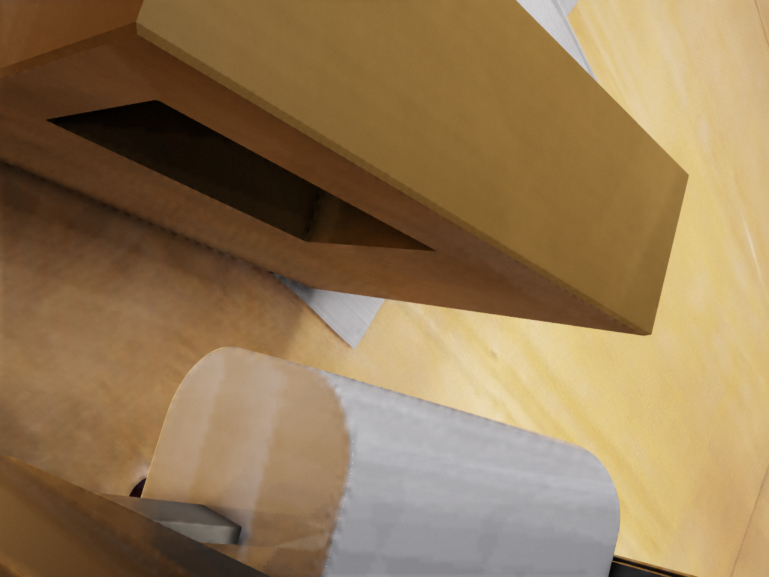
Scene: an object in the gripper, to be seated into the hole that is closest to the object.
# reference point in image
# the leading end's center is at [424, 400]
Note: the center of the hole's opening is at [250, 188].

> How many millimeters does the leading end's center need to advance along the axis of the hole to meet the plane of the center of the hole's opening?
19.4 mm
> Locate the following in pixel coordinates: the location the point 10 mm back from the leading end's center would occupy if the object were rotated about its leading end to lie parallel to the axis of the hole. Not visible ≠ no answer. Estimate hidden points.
[398, 495]
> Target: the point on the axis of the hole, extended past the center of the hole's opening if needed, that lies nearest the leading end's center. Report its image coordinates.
[201, 337]
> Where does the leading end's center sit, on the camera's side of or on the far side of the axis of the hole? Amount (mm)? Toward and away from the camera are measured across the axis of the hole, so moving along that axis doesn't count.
14.9 mm to the camera's side
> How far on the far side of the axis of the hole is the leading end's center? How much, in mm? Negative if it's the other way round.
-14.9
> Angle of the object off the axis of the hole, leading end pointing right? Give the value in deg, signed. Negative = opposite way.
-1
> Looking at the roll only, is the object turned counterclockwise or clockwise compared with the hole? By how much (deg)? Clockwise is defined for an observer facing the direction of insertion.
1 deg counterclockwise
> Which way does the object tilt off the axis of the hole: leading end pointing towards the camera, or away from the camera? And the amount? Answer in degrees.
1 deg towards
